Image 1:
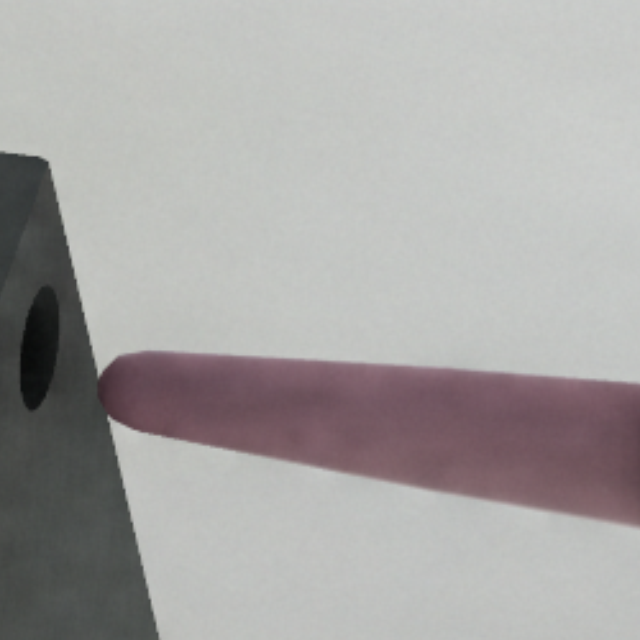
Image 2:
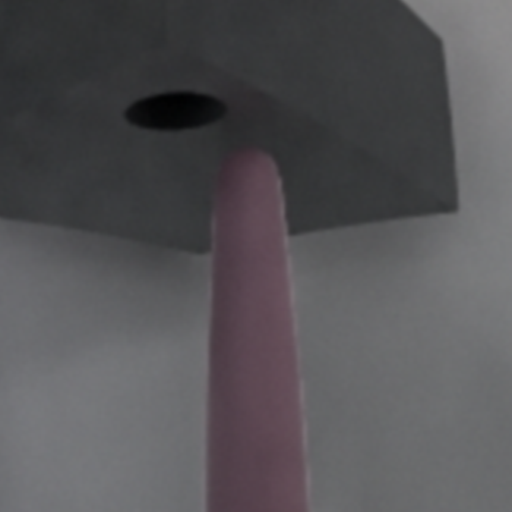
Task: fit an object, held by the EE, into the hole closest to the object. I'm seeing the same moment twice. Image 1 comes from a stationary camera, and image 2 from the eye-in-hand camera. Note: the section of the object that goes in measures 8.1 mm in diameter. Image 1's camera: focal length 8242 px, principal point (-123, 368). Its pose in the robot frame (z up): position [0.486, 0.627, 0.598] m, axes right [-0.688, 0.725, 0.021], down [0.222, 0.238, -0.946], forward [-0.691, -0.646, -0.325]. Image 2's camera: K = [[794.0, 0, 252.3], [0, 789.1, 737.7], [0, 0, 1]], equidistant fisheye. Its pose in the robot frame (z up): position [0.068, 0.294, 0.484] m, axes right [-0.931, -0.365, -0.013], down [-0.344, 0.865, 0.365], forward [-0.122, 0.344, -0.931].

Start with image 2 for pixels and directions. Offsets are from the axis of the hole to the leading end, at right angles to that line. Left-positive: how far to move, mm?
6.0 mm
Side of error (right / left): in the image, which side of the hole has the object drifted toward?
Right
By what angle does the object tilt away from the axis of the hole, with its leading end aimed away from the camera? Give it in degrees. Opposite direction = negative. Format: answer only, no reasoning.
1
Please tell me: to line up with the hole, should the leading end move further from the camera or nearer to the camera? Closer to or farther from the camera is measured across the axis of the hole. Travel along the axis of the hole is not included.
Nearer
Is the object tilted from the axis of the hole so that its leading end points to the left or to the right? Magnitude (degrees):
Right, 1 degree
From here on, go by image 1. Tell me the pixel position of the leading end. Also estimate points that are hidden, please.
(103, 385)
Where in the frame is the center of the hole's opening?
(39, 348)
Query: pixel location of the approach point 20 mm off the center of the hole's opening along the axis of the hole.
(318, 385)
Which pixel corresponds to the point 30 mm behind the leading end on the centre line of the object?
(518, 439)
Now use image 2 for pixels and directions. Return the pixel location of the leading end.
(246, 151)
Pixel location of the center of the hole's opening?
(175, 112)
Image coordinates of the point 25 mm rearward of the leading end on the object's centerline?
(254, 411)
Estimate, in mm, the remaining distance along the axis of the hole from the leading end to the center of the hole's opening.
2.9 mm
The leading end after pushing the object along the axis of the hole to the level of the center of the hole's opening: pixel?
(245, 124)
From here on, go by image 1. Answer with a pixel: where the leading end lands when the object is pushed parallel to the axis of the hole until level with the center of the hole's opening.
(64, 380)
